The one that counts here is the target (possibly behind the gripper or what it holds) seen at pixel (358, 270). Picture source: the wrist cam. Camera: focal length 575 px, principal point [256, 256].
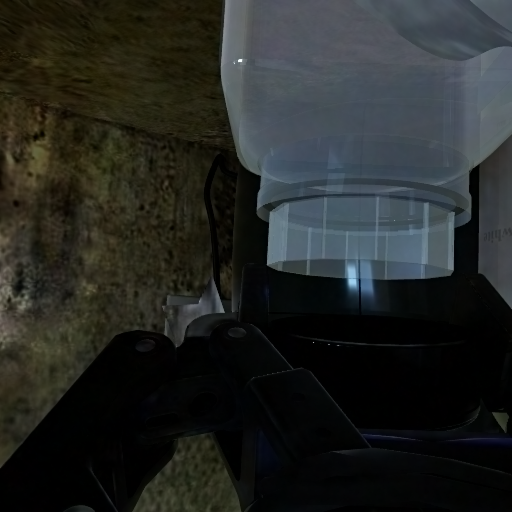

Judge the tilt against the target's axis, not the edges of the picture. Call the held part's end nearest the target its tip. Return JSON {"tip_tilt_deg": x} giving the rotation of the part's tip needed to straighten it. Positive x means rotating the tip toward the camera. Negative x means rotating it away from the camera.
{"tip_tilt_deg": -9}
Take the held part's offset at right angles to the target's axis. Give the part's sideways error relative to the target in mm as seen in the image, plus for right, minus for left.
+3.5 mm
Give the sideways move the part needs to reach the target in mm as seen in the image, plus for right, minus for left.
-3.5 mm
